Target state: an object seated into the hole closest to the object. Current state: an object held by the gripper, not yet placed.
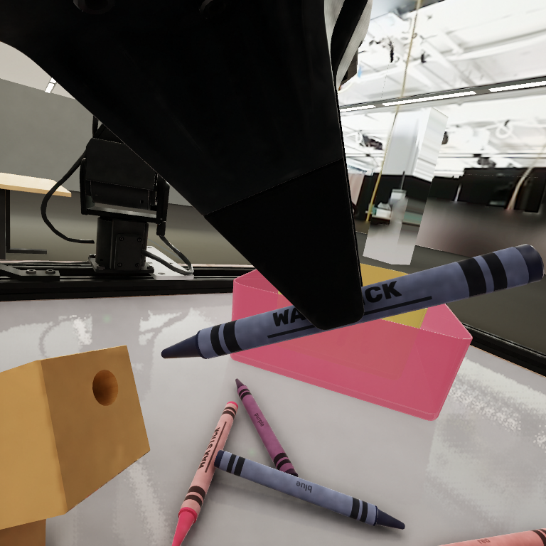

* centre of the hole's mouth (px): [105, 387]
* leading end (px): [163, 354]
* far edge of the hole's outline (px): [117, 383]
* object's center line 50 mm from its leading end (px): [332, 312]
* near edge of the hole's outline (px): [92, 391]
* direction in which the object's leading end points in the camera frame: [-0.92, 0.28, 0.29]
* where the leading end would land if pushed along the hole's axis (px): [106, 372]
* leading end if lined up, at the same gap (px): [163, 369]
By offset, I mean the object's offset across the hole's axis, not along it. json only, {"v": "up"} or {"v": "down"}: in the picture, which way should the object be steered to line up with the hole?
{"v": "down"}
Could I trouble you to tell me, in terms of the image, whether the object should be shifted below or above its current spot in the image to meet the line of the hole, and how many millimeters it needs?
Below, 4.2 mm
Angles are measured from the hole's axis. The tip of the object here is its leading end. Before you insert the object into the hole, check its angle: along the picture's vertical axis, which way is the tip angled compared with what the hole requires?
Up
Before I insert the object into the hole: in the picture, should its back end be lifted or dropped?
Lifted
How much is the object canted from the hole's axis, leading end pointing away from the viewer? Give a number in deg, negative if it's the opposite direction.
7
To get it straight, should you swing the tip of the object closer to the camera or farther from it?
closer
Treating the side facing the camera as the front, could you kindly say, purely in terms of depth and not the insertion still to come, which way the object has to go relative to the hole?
Toward the front
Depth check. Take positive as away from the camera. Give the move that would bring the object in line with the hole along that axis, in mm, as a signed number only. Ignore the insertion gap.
-1.6
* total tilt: 7°
